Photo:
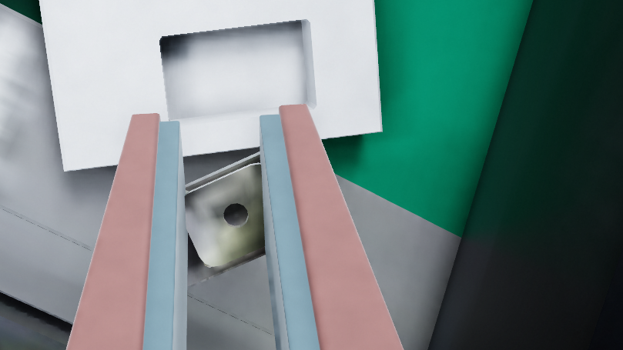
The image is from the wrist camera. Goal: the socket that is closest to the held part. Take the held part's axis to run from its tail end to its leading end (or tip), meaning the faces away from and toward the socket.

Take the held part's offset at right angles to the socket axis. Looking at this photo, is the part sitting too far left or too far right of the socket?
It's sitting too far left.

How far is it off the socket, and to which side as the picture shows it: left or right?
4 mm to the left

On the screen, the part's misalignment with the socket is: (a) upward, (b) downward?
(b) downward

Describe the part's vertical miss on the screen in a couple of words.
Too far down

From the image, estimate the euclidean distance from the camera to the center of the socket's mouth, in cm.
16.3 cm

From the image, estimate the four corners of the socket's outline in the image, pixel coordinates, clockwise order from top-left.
(158, 36), (310, 18), (317, 109), (169, 127)

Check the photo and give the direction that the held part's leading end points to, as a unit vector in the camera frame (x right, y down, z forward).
[0.06, -0.09, 0.99]

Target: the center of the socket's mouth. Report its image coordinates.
(239, 73)

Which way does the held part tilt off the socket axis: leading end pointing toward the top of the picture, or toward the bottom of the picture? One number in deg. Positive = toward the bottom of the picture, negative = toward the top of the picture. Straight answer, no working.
7

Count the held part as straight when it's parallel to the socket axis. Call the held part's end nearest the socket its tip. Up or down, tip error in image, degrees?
Down 7°

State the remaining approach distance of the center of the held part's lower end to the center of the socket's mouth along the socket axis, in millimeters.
Unclear when looking along the axis: about 11 to 29 mm. A side view would help.

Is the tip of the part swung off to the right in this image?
Yes.

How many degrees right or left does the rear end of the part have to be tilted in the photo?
7° right.

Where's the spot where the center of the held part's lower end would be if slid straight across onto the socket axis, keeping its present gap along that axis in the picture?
(258, 89)

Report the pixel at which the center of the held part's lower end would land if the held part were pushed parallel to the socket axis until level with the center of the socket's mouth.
(216, 181)

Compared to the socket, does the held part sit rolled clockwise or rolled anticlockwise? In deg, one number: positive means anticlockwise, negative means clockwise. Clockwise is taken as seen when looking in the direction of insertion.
18

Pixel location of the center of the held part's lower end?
(232, 213)

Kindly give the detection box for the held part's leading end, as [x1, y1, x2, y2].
[141, 139, 324, 286]

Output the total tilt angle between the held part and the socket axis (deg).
10
